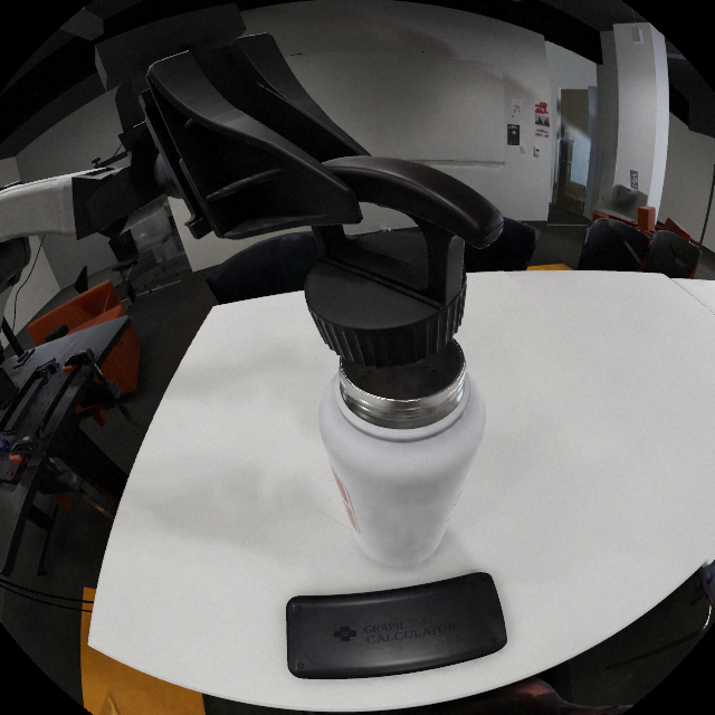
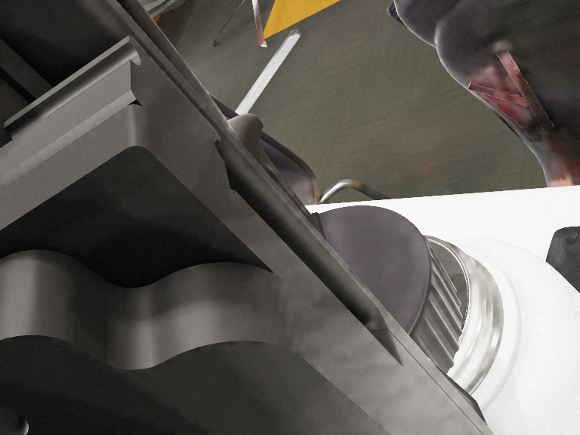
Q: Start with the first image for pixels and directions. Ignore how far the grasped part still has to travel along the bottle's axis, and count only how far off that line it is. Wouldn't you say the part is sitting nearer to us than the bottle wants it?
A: No

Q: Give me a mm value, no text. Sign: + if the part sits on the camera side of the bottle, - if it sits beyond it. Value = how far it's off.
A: -15.1

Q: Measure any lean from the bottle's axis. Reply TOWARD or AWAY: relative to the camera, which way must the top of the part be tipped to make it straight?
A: AWAY

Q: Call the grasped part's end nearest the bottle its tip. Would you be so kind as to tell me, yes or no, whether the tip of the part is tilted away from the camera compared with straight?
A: Yes

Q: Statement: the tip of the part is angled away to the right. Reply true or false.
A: true

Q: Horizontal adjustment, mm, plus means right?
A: 5.0 mm
